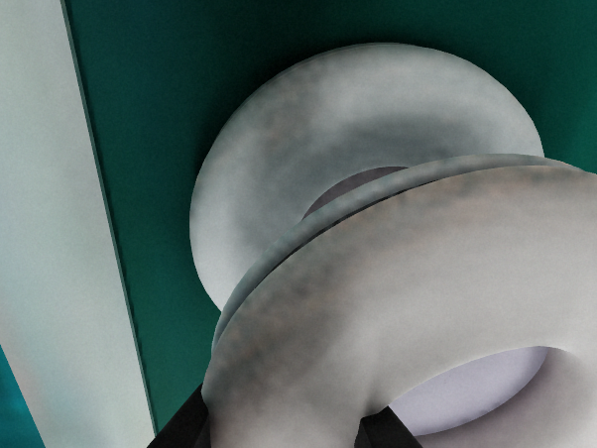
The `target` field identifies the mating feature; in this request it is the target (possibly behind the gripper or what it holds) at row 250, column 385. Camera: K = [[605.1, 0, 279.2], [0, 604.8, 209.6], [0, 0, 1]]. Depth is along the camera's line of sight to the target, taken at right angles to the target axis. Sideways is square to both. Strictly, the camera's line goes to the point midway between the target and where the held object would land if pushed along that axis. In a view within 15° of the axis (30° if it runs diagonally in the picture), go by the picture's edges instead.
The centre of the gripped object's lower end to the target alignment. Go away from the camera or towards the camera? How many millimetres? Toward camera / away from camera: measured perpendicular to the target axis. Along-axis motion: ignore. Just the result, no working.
away, 7.6 mm
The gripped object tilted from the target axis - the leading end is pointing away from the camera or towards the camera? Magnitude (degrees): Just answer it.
0°
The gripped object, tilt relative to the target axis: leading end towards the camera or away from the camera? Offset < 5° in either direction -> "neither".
neither
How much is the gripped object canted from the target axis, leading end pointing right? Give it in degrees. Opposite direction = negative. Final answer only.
1
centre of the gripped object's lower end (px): (425, 331)
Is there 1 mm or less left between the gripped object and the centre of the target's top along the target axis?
no
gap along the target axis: 32.3 mm
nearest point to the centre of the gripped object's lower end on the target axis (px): (435, 350)
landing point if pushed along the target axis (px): (375, 231)
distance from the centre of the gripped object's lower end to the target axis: 7.6 mm
